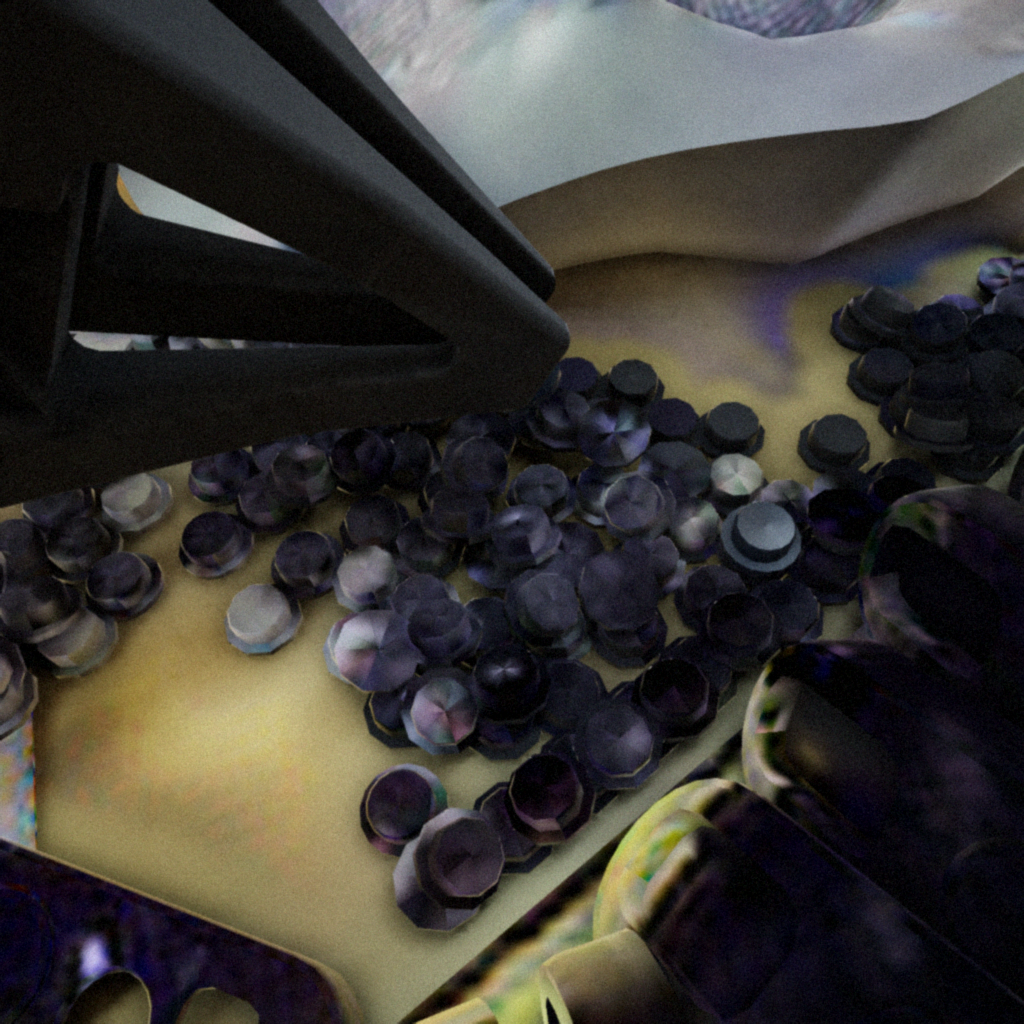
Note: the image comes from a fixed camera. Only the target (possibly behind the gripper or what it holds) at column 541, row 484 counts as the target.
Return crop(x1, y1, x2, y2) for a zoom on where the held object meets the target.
crop(410, 310, 680, 580)
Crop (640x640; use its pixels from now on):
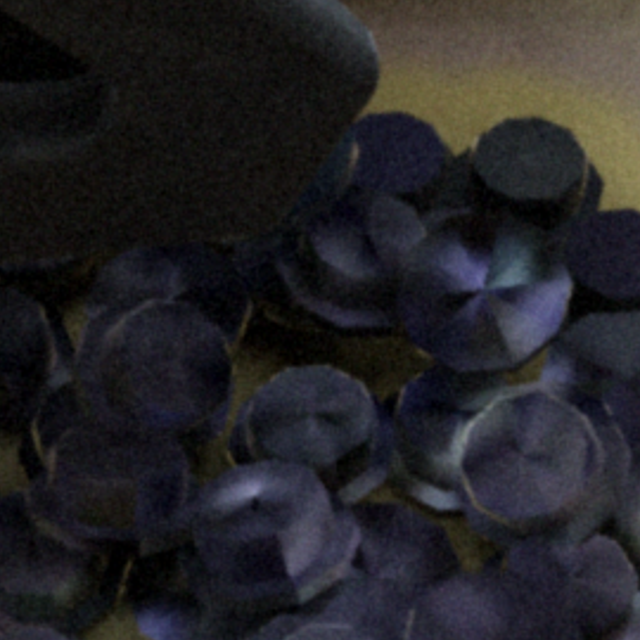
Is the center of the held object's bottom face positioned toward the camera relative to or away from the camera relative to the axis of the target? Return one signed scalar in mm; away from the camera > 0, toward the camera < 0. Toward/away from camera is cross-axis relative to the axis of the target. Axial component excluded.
+3.0
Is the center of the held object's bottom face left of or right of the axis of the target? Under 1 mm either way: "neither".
Left
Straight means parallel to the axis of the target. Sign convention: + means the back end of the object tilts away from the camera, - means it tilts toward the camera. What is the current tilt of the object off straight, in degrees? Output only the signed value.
+4
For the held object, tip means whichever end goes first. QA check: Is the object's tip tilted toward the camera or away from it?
The tip is tilted 4° toward the camera.
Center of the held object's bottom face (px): (258, 166)
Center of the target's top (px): (311, 412)
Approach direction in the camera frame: [0.05, 0.53, 0.85]
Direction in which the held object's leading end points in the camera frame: [0.24, 0.56, 0.79]
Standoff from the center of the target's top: 24.4 mm
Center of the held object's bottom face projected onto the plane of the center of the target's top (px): (271, 381)
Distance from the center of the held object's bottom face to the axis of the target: 4.2 mm
